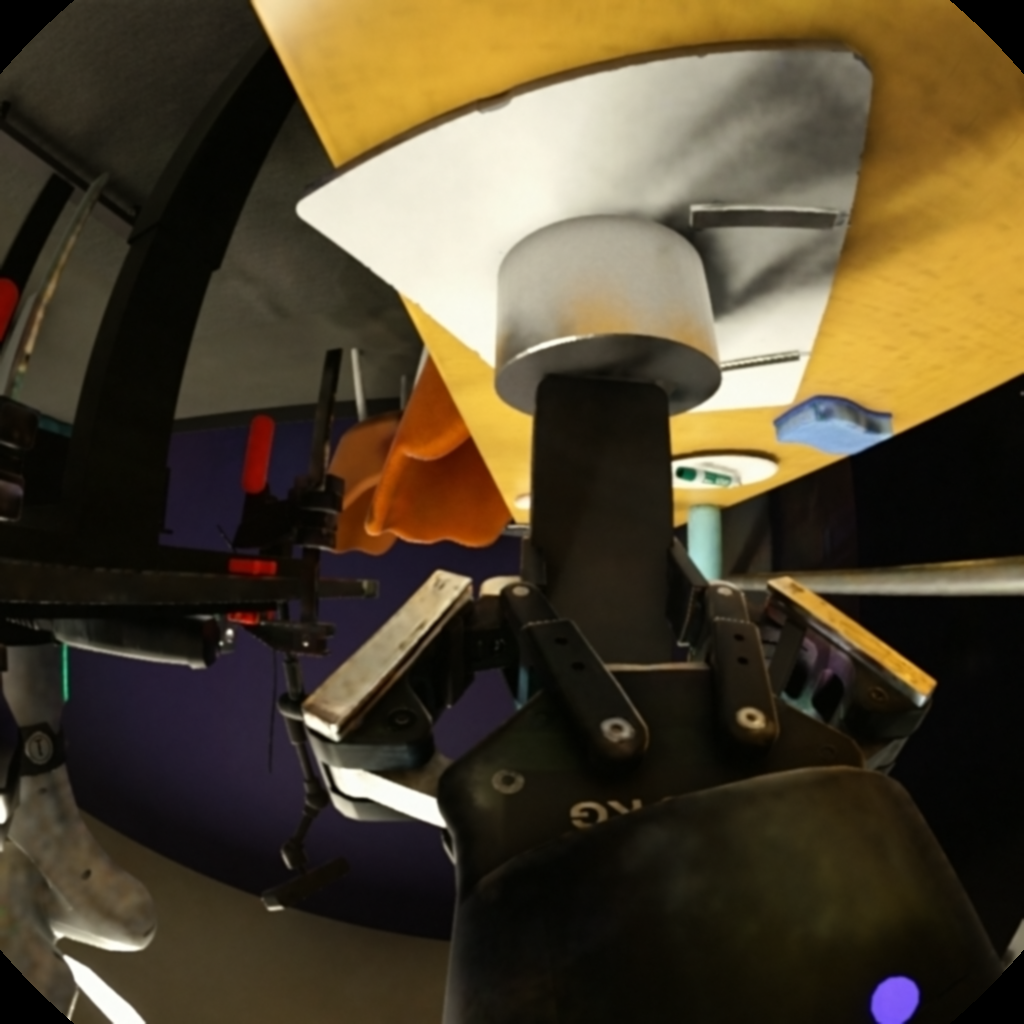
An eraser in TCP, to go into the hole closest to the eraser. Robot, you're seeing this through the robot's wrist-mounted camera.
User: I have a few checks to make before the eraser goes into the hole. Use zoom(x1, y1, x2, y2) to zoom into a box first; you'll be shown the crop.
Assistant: zoom(370, 300, 830, 760)
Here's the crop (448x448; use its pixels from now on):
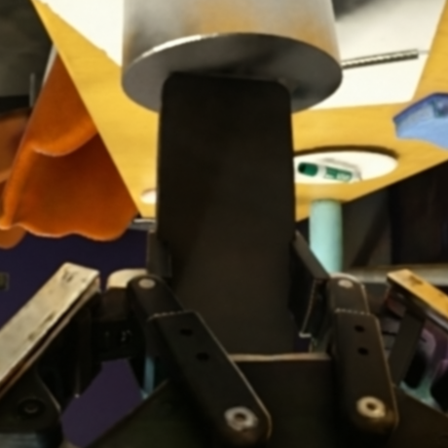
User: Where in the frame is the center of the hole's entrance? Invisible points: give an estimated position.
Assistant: (232,88)
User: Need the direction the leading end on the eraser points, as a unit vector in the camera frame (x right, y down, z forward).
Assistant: [0.04, -0.98, 0.17]
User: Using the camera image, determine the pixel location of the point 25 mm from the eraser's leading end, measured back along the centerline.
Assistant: (222,146)
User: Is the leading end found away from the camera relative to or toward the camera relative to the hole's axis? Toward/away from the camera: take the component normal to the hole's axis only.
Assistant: Toward
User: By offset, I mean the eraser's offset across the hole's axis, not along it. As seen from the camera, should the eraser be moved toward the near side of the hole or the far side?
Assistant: far
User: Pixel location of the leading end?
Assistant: (221,89)
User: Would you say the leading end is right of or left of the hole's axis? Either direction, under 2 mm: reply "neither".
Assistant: Left
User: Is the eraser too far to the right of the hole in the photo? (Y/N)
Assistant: N
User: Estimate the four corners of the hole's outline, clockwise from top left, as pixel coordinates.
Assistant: (172,70), (304,80), (281,103), (165,97)
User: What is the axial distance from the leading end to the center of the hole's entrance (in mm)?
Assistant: 2.1
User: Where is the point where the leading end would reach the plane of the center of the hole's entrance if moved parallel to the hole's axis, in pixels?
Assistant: (221,84)
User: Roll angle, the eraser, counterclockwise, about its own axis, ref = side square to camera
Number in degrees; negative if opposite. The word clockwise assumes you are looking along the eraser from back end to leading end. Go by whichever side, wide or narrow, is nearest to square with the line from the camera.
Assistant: -11
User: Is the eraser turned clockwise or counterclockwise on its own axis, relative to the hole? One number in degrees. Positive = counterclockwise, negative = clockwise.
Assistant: 1
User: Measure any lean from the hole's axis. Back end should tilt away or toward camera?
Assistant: away
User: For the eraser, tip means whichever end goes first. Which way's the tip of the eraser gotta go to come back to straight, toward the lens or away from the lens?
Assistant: Toward
